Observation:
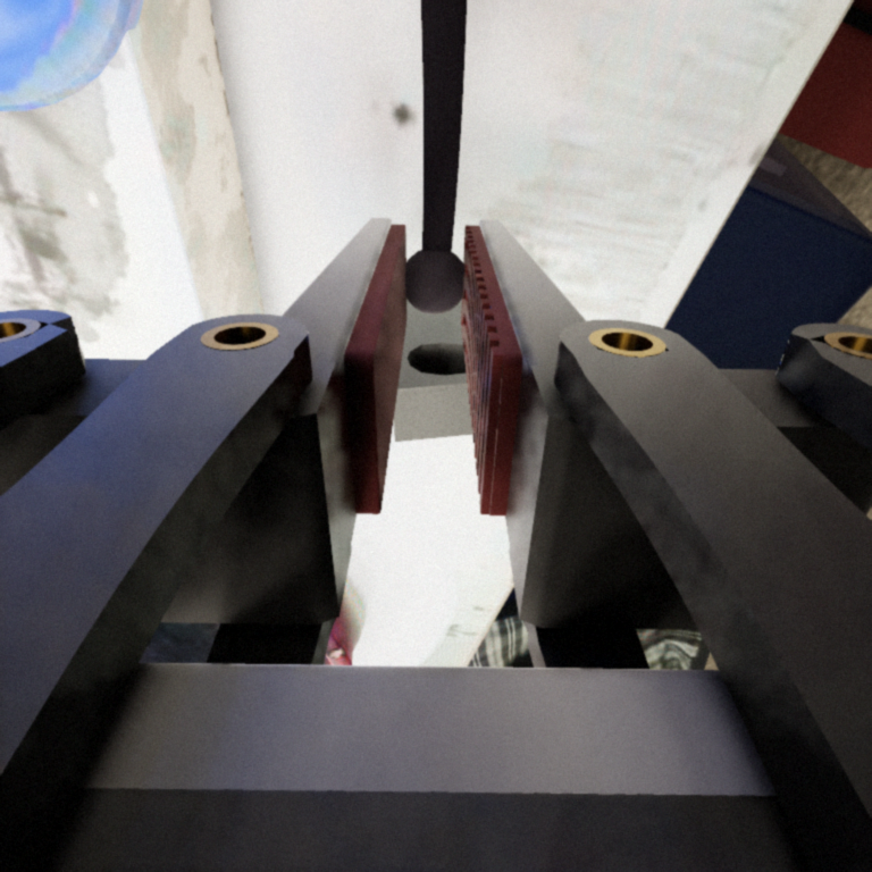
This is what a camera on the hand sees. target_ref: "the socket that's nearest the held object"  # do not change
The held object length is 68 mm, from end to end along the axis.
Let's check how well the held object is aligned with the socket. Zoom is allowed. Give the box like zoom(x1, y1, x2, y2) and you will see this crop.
zoom(140, 60, 650, 570)
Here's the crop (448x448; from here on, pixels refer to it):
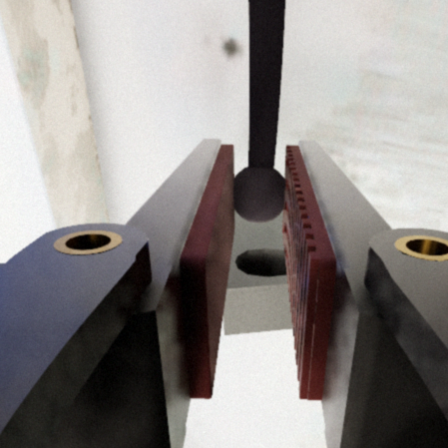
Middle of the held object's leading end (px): (259, 221)
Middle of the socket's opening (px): (267, 262)
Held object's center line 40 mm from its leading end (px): (260, 40)
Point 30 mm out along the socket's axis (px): (268, 166)
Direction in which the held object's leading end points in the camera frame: [-0.01, 0.80, 0.60]
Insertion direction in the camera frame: [-0.01, 0.75, 0.67]
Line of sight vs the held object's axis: 66 degrees
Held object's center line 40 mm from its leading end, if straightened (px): (259, 42)
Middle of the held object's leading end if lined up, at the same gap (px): (268, 199)
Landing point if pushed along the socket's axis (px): (258, 286)
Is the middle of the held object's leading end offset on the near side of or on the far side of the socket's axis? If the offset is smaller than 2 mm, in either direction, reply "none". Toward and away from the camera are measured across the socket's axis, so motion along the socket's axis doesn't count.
Near side
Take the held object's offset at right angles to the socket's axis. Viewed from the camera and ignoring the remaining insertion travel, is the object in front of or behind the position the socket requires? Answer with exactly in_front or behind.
in_front
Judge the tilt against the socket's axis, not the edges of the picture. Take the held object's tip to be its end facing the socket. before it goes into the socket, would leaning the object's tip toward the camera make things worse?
yes
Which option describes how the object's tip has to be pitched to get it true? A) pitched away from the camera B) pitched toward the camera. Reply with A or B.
A
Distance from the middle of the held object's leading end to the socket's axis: 12.8 mm
